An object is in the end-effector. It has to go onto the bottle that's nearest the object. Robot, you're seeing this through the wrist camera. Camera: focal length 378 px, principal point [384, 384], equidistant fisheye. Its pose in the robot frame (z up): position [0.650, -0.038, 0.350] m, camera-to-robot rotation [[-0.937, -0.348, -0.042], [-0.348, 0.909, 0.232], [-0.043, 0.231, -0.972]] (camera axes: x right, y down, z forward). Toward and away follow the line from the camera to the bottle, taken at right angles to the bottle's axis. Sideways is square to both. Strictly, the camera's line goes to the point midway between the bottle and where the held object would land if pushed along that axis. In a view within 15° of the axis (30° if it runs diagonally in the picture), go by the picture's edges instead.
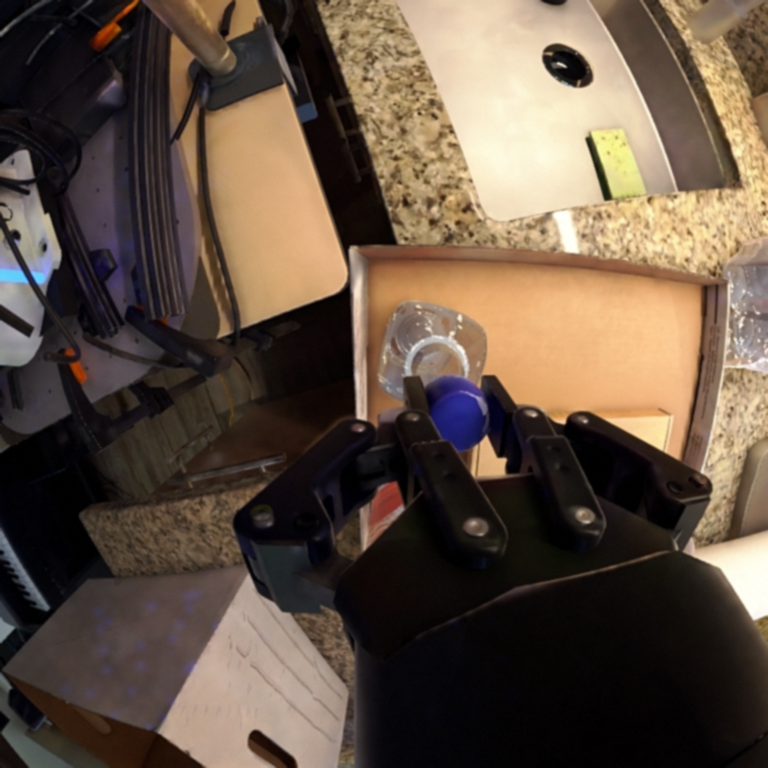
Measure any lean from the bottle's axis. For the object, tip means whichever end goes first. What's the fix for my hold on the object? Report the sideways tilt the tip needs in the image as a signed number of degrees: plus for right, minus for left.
2°
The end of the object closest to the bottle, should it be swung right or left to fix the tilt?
It should be swung right.
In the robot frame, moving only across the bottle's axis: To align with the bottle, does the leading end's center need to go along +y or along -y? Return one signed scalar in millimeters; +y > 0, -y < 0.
-9.7
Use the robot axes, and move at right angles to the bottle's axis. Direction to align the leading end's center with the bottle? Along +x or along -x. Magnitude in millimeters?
+x, 7.4 mm
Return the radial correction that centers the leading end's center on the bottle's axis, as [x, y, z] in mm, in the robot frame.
[7.4, -9.7, 0.0]
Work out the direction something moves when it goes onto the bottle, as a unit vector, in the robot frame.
[0.00, 0.00, -1.00]
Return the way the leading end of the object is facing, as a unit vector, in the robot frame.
[0.09, -0.04, -1.00]
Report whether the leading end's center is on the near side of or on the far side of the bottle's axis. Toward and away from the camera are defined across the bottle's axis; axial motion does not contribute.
Far side
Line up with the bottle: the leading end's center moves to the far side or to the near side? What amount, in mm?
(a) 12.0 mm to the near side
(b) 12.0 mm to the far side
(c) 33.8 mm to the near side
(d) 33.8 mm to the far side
a
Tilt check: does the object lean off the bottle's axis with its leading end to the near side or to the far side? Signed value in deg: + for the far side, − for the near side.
-5
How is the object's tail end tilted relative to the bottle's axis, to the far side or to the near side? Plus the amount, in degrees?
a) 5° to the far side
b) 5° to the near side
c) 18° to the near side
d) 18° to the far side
a
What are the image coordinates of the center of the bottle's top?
[440, 376]
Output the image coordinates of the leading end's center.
[449, 404]
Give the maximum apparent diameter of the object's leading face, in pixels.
64 px
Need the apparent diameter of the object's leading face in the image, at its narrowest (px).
59 px
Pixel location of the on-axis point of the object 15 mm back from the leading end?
[456, 417]
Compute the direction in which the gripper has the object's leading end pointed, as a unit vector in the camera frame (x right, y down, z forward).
[-0.03, -0.30, 0.95]
